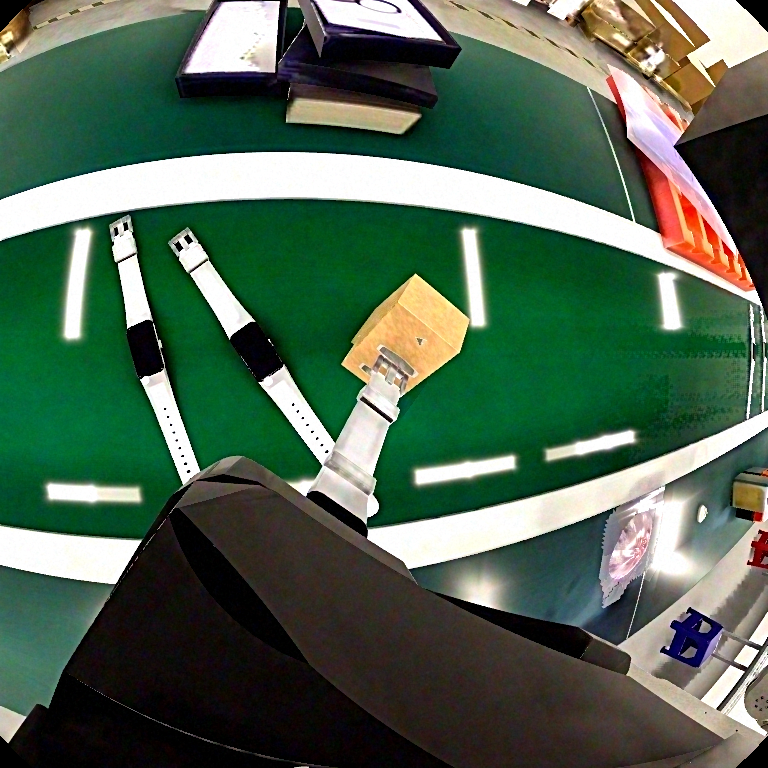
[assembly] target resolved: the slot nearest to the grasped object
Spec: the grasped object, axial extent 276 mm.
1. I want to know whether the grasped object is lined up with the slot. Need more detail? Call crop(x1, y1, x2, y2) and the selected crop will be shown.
crop(300, 280, 480, 460)
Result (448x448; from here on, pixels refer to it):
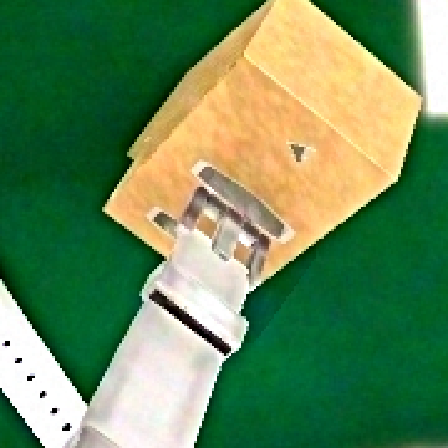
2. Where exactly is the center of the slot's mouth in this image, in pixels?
(244,201)
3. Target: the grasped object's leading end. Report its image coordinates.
(235,214)
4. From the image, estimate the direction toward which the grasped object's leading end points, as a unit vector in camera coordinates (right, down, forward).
[0.25, -0.52, 0.82]
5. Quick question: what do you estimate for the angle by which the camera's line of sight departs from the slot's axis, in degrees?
45
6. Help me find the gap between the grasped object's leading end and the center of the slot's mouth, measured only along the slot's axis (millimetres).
5.3
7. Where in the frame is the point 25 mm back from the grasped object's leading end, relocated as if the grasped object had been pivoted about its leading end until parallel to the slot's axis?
(194,294)
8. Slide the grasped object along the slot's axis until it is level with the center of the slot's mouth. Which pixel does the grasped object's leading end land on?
(242,198)
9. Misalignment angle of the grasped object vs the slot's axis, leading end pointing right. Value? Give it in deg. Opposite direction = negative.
-1
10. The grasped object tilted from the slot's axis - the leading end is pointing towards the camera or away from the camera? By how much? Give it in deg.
14 degrees away
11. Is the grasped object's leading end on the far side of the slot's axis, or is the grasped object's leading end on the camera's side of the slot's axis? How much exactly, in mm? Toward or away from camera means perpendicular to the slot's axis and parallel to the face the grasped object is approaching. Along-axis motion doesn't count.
0.5 mm to the camera's side
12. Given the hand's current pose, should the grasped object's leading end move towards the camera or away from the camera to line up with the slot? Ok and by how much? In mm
0.5 mm away
